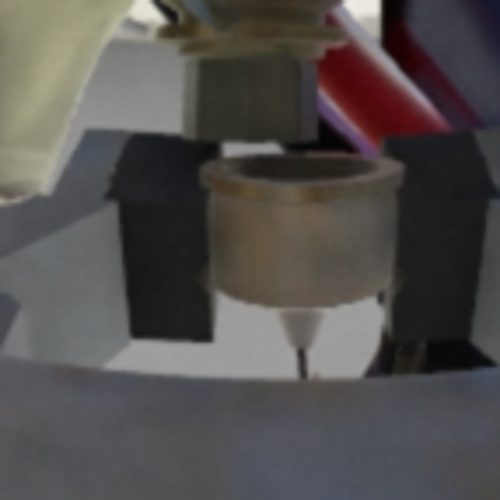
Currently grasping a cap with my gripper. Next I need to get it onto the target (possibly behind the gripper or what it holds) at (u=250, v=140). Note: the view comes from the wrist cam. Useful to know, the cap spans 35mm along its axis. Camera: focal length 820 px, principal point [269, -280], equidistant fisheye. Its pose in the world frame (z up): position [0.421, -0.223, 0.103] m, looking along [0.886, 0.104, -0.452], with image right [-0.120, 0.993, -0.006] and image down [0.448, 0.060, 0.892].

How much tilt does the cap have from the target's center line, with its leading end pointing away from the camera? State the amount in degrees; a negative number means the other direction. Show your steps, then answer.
Leading end at [301, 167]
20 mm back along its center line: [301, 351]
If it were straight, that would be at [300, 357]
The difference has a component of 5.3 px farther from the camera
At about 2.81 px/mm, that's 5.3 / 2.81 = 1.9 mm
Its tail end leans asin(1.9 / 20) = 5° that way, so its leading end points closer to the camera
Final answer: -5
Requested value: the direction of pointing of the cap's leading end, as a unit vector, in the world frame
[-0.09, -0.02, -1.00]
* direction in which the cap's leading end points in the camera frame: [0.00, -0.93, 0.37]
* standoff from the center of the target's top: 2.5 mm
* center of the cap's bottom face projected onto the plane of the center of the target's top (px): [301, 142]
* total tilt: 5°
